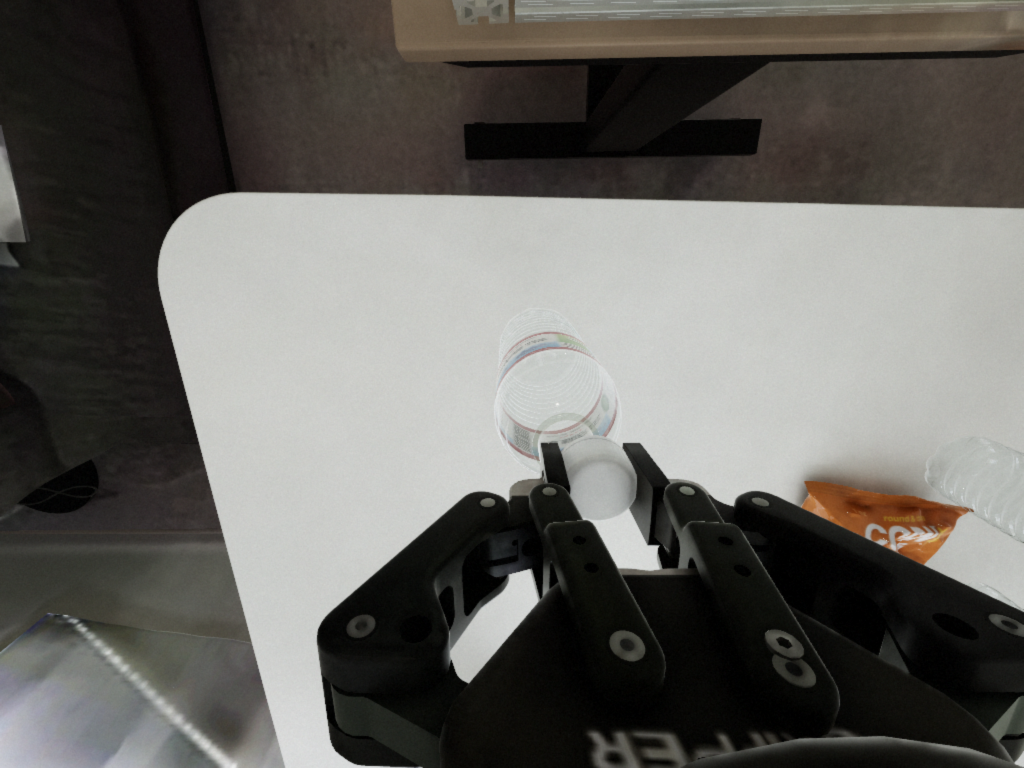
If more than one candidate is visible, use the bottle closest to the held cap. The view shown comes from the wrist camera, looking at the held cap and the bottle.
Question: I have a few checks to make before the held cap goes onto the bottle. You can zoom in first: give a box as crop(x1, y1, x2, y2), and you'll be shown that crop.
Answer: crop(510, 390, 690, 570)
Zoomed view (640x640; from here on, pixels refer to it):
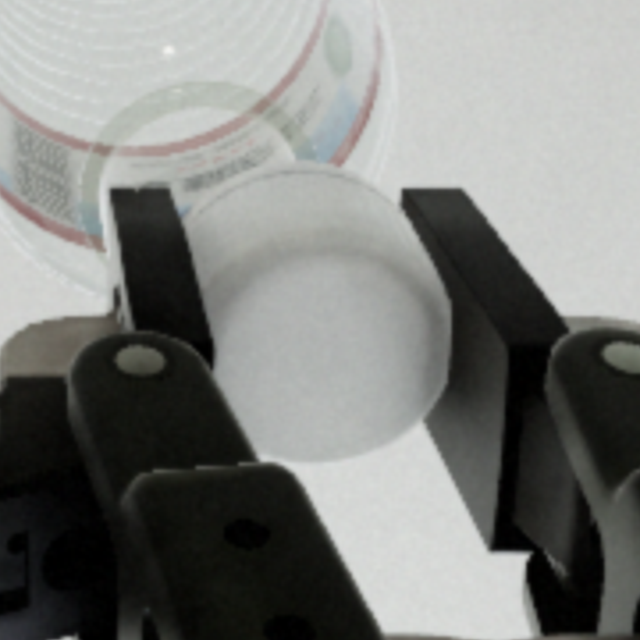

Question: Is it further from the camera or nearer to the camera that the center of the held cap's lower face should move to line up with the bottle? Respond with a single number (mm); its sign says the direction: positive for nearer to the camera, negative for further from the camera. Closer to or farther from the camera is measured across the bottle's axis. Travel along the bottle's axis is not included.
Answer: 3

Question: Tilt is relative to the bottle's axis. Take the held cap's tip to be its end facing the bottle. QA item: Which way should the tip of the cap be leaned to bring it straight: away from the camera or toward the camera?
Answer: The tip should be leaned 2.7° toward the camera.

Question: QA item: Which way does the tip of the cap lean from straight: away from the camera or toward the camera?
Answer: The tip leans 2.7° away from the camera.

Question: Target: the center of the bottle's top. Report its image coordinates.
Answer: (201, 198)

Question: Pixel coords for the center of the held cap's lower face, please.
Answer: (291, 280)

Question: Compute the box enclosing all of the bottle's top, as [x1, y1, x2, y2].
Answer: [80, 85, 322, 305]

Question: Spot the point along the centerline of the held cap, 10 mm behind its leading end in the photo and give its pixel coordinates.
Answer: (308, 327)

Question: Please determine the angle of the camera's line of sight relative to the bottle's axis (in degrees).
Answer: 29.0

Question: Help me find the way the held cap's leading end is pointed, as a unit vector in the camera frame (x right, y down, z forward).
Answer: [0.00, -0.29, 0.96]

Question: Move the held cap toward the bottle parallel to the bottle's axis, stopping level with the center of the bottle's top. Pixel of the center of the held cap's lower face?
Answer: (261, 199)

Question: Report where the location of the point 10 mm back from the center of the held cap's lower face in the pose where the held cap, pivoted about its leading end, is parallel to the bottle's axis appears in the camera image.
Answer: (309, 331)
